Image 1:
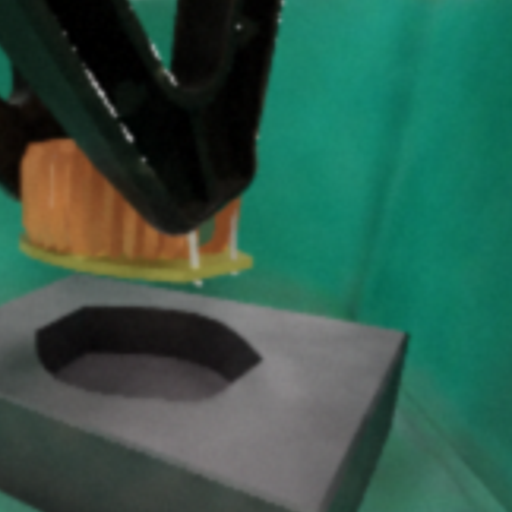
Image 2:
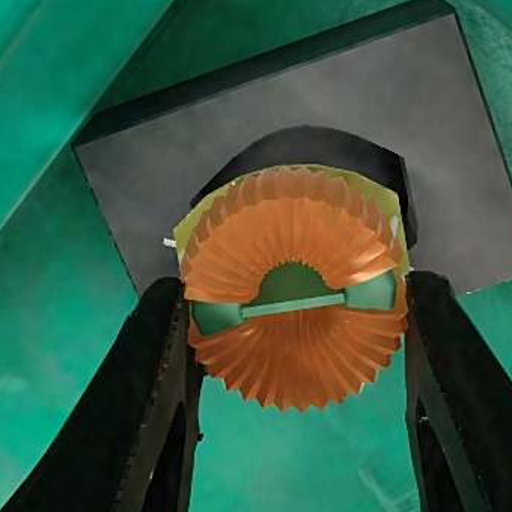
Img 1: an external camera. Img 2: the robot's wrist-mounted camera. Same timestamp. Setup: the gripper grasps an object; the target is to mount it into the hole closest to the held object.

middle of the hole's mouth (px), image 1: [140, 344]
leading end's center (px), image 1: [124, 257]
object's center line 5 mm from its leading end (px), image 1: [126, 223]
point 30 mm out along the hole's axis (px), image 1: [136, 136]
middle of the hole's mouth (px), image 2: [309, 216]
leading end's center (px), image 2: [290, 258]
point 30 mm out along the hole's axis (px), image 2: [317, 326]
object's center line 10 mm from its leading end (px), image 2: [290, 288]
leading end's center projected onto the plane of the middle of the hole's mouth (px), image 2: [290, 217]
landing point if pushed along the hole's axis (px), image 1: [126, 338]

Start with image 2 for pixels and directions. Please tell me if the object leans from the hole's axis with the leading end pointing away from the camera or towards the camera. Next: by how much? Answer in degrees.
away, 6.8°

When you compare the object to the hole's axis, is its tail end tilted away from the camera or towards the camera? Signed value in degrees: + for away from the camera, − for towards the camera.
-6.8

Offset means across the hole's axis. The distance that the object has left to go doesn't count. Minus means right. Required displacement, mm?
-3.1 mm

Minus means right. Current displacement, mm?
3.1 mm

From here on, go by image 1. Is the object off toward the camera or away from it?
away

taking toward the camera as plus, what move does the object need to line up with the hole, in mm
+2.4 mm
